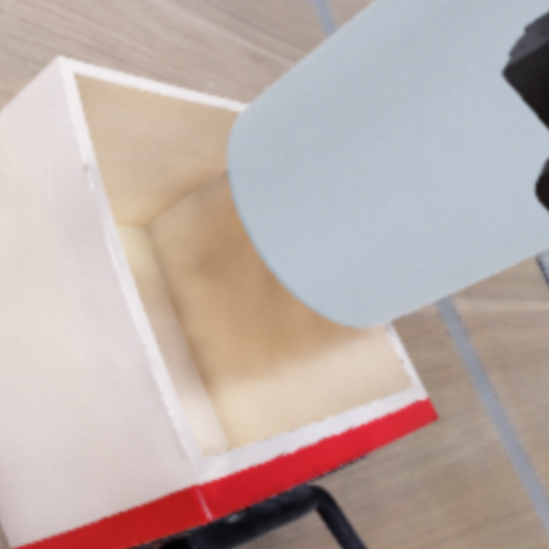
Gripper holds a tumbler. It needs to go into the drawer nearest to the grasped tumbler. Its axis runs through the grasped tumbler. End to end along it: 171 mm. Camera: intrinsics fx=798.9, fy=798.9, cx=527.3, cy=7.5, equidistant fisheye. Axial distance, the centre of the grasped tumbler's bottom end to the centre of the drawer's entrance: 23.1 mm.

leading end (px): (319, 212)
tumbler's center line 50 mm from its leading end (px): (458, 125)
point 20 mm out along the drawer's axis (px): (304, 223)
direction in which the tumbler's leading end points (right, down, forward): [-0.81, 0.54, 0.21]
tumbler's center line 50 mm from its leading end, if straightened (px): (461, 123)
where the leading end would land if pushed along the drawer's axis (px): (262, 247)
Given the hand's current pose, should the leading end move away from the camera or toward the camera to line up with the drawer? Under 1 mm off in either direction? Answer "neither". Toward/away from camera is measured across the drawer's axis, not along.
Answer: toward
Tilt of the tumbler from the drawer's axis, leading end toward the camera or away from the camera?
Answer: away
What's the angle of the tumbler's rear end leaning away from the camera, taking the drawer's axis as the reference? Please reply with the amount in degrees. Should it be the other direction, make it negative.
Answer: -4
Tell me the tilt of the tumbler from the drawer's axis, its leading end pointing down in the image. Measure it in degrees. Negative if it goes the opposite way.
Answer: 0
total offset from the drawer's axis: 5.3 mm
